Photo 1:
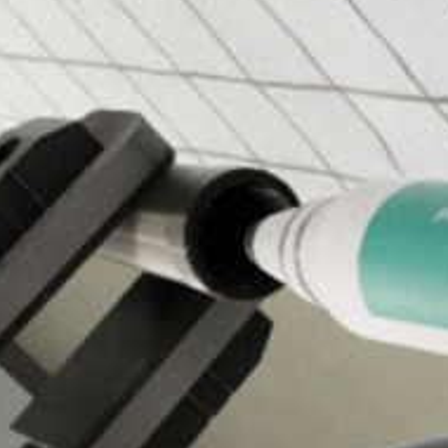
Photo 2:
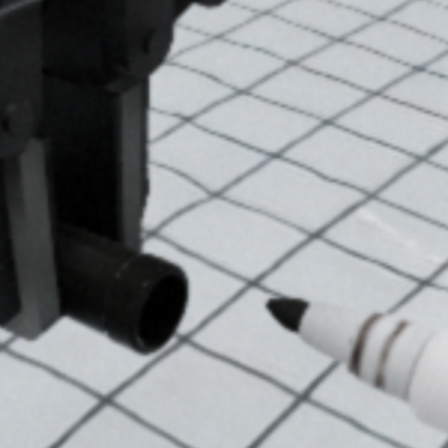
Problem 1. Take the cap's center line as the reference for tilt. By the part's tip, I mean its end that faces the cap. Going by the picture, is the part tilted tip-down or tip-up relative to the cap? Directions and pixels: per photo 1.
tip-down

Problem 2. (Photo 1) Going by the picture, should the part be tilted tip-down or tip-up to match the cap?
tip-up

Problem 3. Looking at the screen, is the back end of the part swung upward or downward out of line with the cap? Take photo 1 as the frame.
upward

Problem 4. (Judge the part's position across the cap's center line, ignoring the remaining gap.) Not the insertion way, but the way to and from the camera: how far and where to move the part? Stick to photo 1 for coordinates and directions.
8 mm farther from the camera

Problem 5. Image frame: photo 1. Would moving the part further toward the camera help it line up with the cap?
No
